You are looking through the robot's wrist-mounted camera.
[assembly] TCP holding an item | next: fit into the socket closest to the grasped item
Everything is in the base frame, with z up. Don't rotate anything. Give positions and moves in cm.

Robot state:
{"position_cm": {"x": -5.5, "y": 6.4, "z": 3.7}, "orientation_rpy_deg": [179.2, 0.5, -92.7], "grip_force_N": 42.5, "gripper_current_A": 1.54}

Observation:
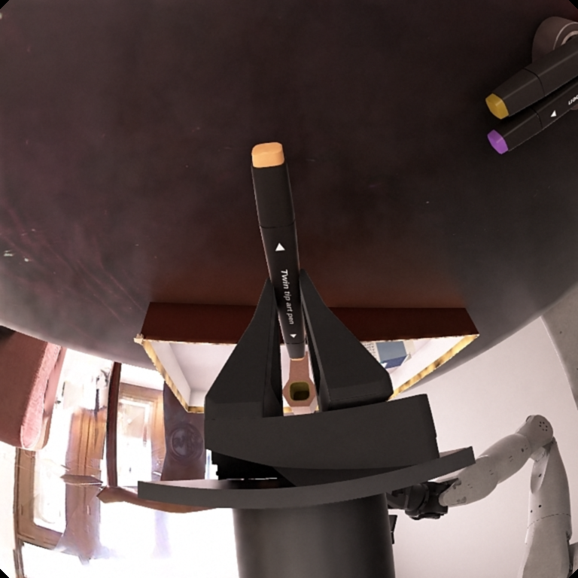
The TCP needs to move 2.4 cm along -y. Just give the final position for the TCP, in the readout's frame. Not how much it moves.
{"x": -5.5, "y": 4.0, "z": 3.7}
